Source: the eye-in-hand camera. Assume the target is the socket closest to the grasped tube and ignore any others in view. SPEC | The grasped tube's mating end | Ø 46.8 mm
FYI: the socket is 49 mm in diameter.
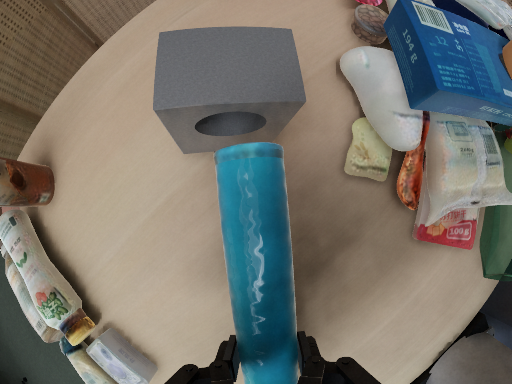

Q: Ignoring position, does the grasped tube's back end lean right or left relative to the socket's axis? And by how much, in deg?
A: 0°
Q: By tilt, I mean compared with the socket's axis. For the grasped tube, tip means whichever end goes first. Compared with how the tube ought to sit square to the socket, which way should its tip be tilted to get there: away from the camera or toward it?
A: Away from the camera
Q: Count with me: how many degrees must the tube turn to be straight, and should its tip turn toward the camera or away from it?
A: 2 degrees, away from the camera.
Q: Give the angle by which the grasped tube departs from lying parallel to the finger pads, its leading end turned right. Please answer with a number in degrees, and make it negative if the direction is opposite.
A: -1
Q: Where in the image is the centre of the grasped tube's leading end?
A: (248, 149)
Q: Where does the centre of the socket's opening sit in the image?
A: (230, 125)
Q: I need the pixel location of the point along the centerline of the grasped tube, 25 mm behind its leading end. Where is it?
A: (251, 186)
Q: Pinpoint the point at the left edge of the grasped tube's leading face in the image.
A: (213, 153)
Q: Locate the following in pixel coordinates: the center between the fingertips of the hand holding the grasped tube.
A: (267, 345)
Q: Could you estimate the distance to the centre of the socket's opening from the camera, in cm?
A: 16.2 cm
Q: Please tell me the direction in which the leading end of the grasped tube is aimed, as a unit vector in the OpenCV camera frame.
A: [-0.10, -1.00, 0.02]
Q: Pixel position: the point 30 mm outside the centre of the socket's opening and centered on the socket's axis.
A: (234, 168)
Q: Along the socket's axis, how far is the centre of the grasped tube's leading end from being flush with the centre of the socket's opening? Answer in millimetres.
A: 18 mm
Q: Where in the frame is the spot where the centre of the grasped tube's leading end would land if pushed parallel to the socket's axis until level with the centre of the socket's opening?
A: (245, 123)
